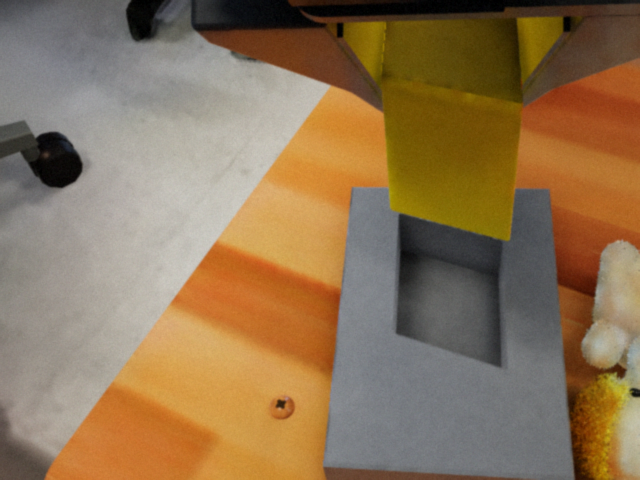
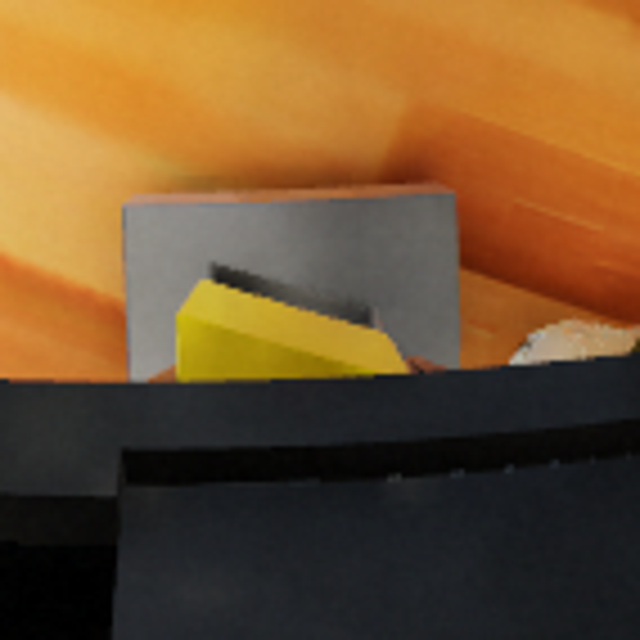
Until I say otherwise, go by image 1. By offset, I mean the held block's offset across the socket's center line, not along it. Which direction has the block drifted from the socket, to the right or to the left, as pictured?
It has drifted to the left.
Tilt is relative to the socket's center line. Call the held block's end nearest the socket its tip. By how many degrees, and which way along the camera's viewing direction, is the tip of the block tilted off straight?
3° toward the camera
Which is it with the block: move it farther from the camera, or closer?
Move it closer to the camera, 5 mm.
